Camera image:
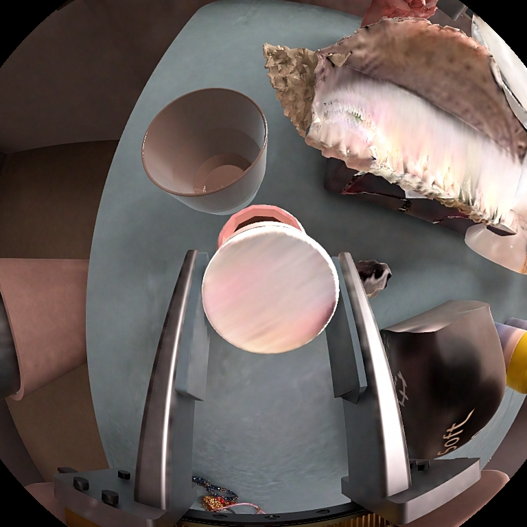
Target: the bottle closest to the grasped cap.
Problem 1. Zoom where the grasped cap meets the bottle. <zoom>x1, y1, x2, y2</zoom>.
<zoom>160, 180, 370, 390</zoom>
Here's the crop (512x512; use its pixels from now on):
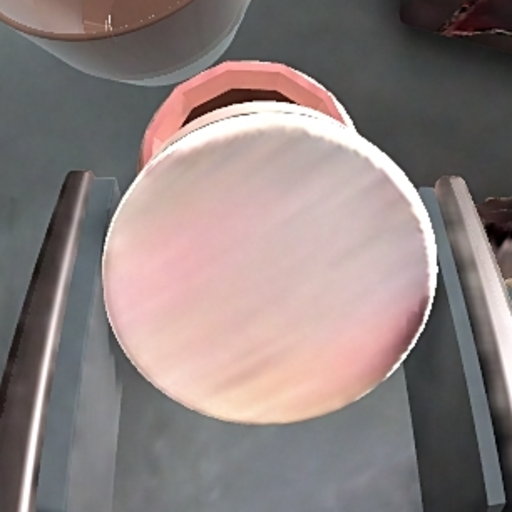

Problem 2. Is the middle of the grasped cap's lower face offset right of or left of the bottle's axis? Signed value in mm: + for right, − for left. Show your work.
Bottom at (264, 238), bottle at (249, 166)
Gap along the axis ≈ 6.1 mm
Pushed straight on, it lands at (263, 236)
Its miss has a component of 13.9 px right
Scale that way ≈ 6.26 px/mm
Offset = 13.9 / 6.26 = 2.2 mm
So: 2.2

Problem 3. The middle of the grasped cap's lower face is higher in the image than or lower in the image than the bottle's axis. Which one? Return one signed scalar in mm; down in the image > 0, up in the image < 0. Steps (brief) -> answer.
Bottom at (264, 238), bottle at (249, 166)
Gap along the axis ≈ 6.1 mm
Pushed straight on, it lands at (263, 236)
Its miss has a component of 70.1 px down in the image
Scale that way ≈ 6.26 px/mm
Offset = 70.1 / 6.26 = 11.2 mm
So: 11.2

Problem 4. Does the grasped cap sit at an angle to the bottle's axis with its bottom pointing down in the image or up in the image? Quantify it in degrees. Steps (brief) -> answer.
Bottom at (264, 238)
10 mm back along its center line: (268, 264)
If it were straight, that would be at (264, 244)
The difference has a component of 20.3 px down in the image
At about 7.57 px/mm, that's 20.3 / 7.57 = 2.7 mm
Its rear end leans asin(2.7 / 10) = 16° that way, so its bottom points up in the image
So: up, 16°
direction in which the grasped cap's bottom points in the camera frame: [-0.04, -0.27, 0.96]
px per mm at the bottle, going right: 6.3
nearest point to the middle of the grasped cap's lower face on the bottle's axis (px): (249, 163)
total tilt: 16°
